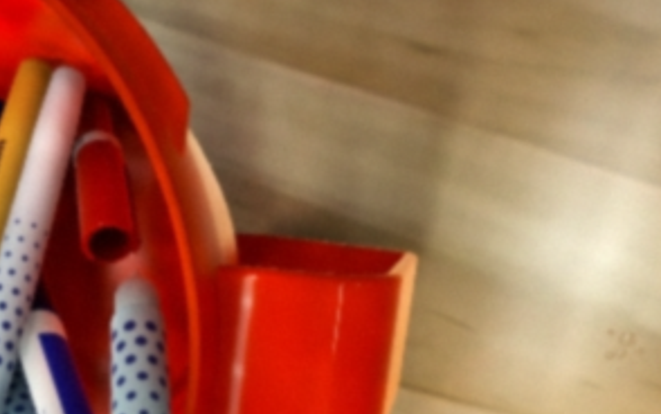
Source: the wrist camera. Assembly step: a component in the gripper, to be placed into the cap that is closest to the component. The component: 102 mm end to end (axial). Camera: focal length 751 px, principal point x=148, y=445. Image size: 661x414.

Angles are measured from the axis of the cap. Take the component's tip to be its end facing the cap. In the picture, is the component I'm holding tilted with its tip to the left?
No
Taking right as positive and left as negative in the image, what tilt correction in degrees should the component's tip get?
-4°
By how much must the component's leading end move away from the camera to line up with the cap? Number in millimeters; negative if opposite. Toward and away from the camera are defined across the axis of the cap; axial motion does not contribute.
6
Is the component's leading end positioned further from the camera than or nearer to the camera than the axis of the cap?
Nearer
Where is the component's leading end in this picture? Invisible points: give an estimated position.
x=136, y=269
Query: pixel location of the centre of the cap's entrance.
x=109, y=244
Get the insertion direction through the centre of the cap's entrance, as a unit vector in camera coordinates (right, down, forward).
[-0.11, -0.81, 0.58]
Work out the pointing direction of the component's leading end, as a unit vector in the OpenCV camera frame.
[-0.03, -0.81, 0.59]
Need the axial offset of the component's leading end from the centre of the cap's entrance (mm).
15
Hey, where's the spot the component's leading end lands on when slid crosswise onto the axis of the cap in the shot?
x=115, y=293
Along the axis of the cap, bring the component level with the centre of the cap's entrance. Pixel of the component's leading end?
x=129, y=220
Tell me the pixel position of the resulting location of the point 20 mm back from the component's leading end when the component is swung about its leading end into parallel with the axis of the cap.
x=147, y=343
